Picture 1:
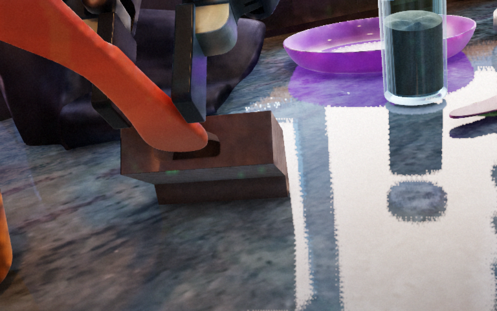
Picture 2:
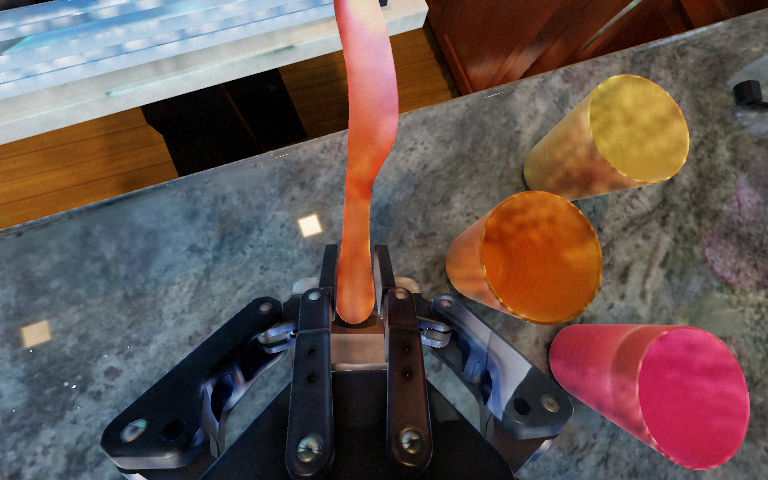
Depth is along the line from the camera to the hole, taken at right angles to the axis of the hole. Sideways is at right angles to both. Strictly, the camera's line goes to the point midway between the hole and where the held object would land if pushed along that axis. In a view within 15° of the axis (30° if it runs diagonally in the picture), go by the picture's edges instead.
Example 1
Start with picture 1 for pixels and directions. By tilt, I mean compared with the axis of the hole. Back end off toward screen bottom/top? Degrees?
Toward screen top, 4°

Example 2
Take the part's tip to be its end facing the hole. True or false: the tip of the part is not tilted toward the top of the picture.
True
